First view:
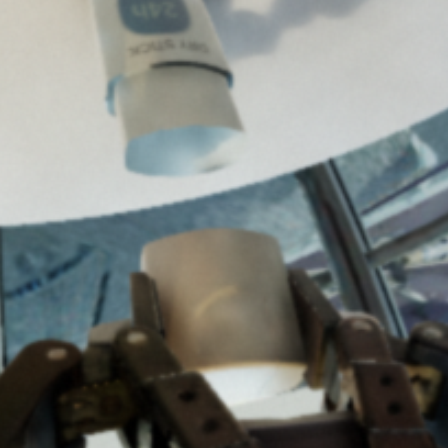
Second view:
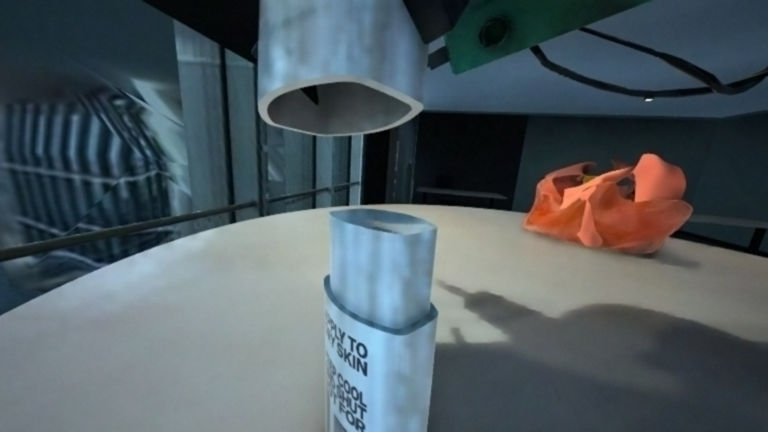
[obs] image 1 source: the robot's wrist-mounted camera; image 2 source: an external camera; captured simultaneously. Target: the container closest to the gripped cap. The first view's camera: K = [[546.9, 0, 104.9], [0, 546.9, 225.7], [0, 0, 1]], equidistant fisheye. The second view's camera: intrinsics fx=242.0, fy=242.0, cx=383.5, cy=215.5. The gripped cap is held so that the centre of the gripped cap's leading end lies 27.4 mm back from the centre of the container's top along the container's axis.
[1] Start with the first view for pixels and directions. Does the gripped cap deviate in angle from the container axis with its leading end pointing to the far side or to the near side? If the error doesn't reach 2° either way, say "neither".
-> far side
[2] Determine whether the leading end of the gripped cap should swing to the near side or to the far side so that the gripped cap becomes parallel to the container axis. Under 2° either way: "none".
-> near side
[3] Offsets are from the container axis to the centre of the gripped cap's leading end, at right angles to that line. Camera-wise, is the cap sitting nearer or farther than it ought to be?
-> farther
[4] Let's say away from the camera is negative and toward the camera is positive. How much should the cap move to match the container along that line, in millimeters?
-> +20.2 mm
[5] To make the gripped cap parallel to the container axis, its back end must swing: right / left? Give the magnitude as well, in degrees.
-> 3° right
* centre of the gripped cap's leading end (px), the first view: (209, 255)
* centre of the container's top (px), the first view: (186, 152)
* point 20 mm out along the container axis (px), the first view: (199, 204)
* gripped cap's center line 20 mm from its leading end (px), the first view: (218, 309)
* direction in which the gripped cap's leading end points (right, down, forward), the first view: [-0.03, -0.79, 0.61]
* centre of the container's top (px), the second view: (378, 217)
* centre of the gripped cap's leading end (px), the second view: (332, 118)
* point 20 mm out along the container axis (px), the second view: (380, 154)
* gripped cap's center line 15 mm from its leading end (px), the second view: (334, 52)
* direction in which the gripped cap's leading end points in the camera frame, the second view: [-0.06, 0.99, 0.08]
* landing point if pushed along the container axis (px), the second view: (332, 229)
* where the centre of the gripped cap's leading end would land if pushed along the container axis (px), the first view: (193, 187)
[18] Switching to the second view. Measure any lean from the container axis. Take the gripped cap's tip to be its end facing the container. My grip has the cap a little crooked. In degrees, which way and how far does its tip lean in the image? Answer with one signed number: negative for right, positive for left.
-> 2°
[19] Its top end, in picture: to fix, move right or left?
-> left
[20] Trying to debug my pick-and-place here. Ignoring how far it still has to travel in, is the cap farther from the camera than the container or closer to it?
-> Closer
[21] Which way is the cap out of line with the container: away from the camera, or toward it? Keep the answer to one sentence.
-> It is out of line toward the camera.
